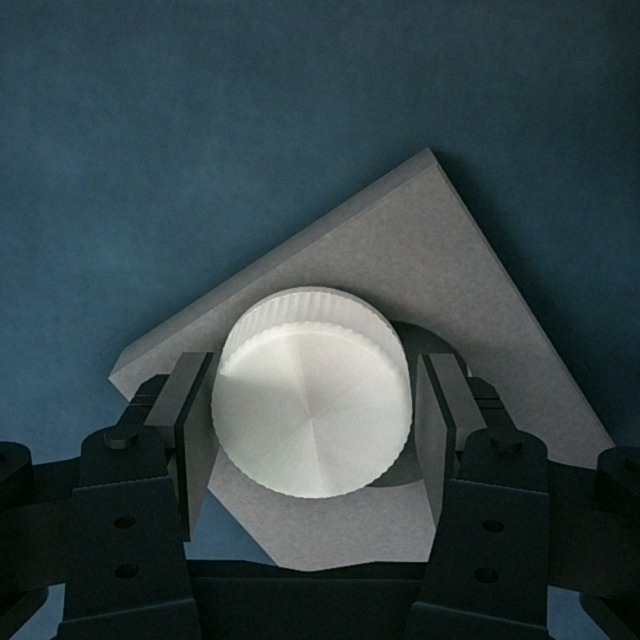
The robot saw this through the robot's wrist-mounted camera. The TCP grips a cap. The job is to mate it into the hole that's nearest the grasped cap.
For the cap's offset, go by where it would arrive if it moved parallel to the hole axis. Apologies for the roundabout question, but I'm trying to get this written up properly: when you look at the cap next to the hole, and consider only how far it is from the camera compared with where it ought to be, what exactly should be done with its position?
Move it farther from the camera
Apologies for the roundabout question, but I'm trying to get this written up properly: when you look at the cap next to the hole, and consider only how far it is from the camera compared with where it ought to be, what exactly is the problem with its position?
It's too close to the camera
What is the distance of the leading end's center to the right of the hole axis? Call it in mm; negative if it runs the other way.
-14.4
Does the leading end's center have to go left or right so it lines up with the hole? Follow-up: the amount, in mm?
14.4 mm right
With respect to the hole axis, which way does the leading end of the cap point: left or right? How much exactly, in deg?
1 degree right
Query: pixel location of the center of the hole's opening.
(380, 408)
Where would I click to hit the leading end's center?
(314, 373)
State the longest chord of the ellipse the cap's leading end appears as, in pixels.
185
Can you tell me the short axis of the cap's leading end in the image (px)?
165
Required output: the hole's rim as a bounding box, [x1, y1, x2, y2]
[285, 319, 477, 487]
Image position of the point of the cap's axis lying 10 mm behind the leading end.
(313, 395)
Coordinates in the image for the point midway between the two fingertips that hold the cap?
(317, 405)
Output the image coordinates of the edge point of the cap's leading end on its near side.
(307, 285)
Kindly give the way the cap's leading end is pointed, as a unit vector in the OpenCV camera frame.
[0.02, -0.40, 0.92]
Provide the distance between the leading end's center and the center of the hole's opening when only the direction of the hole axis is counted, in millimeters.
3.1
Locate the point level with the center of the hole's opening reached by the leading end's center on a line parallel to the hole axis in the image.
(314, 366)
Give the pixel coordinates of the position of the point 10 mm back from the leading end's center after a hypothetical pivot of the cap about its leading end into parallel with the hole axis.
(313, 396)
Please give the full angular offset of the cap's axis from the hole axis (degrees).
1
